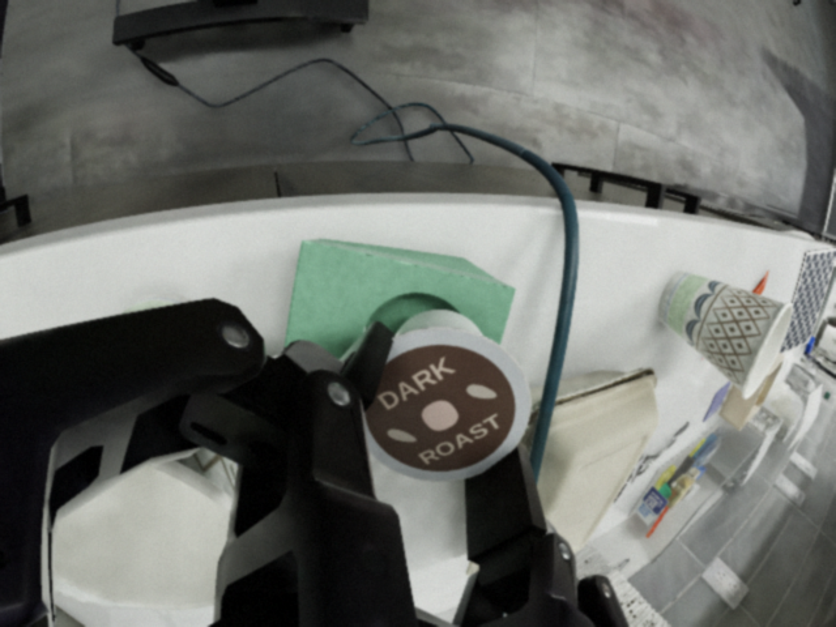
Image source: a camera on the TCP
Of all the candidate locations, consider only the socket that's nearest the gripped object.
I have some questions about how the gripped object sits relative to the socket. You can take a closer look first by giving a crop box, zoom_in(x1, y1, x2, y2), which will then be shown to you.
zoom_in(340, 230, 600, 490)
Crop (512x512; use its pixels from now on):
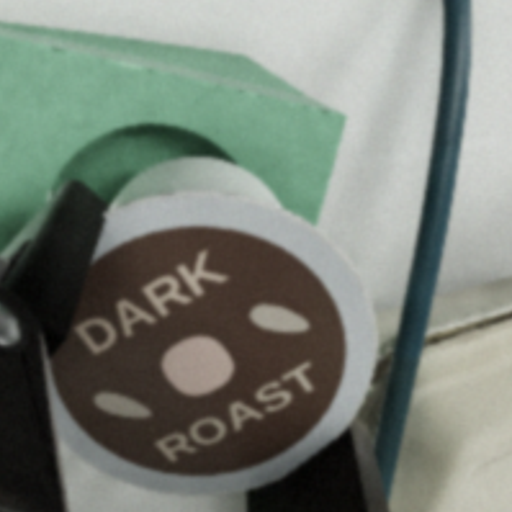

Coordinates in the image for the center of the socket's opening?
(151, 230)

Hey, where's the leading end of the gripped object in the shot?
(195, 246)

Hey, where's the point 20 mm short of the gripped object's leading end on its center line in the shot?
(196, 290)

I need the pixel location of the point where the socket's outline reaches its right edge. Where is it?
(256, 206)

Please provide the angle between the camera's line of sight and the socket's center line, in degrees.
17

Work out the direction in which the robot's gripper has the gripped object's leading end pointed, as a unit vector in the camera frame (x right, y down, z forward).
[0.05, -0.28, 0.96]

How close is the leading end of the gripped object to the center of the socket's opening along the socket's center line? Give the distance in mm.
2.3 mm

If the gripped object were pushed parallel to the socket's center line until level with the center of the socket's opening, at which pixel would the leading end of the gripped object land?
(194, 242)

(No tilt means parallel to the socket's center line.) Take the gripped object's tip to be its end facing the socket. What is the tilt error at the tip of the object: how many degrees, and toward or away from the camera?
3° toward the camera

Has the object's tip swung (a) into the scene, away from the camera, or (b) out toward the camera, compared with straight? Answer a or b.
b

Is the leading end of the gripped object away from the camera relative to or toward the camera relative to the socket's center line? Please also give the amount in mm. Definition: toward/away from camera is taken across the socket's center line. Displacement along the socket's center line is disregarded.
4.5 mm away

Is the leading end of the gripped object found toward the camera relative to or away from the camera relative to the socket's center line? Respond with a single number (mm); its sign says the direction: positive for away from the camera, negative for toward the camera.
4.5

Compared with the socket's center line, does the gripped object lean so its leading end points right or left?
Right

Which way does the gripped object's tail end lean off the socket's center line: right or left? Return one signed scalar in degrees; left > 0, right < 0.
6

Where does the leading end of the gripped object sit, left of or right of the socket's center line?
Right
